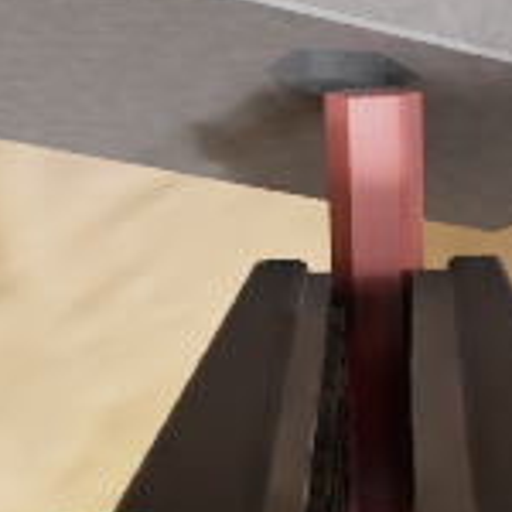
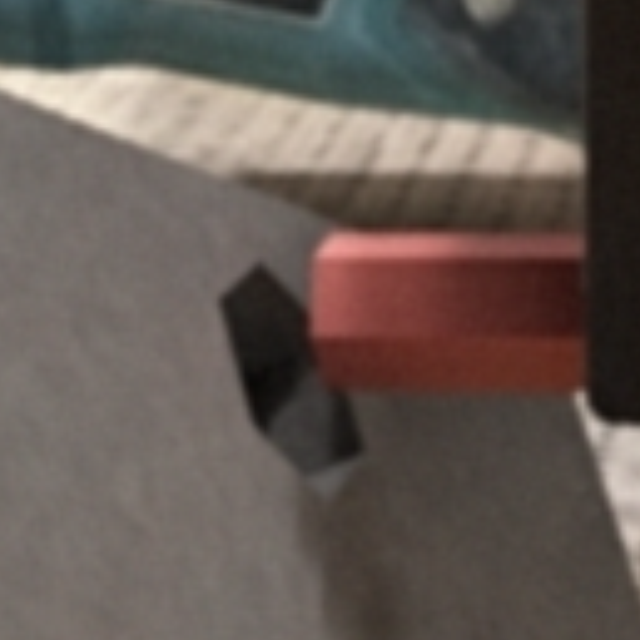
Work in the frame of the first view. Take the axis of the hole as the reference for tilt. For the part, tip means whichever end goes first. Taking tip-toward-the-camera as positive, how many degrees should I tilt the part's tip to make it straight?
-25 degrees
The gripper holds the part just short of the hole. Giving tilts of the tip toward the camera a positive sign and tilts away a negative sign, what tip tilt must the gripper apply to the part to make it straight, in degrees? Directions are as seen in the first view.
-25°
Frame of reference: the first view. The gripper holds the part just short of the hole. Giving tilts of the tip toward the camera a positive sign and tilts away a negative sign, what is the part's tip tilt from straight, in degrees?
+25°
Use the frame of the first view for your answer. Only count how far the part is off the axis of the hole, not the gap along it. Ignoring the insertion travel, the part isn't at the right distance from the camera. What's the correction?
Move it farther from the camera.
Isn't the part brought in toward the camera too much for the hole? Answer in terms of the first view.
Yes
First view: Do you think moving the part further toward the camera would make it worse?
Yes
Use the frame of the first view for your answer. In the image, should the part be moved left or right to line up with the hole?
Left
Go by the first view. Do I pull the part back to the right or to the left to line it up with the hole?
left
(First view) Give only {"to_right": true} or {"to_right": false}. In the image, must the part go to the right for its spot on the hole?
{"to_right": false}
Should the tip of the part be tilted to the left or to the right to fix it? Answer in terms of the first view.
The tip should be tilted to the right.
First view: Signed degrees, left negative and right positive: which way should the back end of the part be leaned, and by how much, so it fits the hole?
-5°
